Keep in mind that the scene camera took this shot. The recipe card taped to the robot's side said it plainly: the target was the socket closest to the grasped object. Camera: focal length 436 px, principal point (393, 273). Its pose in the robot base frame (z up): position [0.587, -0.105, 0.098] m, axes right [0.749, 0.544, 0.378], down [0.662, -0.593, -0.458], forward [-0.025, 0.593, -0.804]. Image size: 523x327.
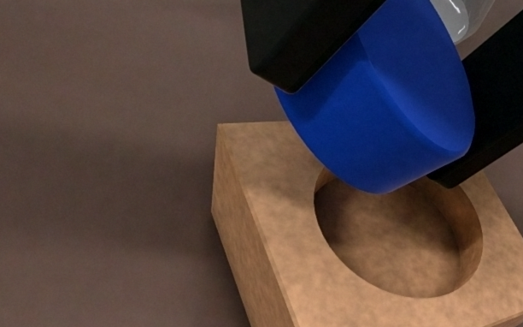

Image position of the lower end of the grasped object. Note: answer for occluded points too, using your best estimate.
(349, 100)
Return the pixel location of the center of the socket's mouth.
(404, 214)
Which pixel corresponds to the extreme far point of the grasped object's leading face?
(375, 58)
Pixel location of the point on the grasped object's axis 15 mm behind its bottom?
(410, 57)
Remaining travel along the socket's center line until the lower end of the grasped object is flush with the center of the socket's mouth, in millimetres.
12.1 mm
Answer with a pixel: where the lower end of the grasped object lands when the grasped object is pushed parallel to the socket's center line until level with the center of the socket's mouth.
(333, 144)
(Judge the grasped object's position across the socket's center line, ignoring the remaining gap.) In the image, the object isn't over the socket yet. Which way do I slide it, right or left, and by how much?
Right, 20.2 mm
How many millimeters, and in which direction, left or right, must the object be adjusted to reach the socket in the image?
20.2 mm, right
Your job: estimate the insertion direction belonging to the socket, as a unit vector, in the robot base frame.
[0.00, 0.00, -1.00]
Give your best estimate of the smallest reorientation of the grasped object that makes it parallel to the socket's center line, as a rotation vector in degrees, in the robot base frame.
[13, -25, 0]
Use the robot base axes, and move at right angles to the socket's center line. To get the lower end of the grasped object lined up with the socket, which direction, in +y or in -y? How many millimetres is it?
-y, 1.7 mm
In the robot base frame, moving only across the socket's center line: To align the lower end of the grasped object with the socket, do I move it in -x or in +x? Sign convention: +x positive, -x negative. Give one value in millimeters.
21.6
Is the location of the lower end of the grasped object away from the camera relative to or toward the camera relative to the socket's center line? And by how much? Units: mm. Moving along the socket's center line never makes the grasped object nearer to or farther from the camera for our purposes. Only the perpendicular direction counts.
away, 8.0 mm
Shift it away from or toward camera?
Toward
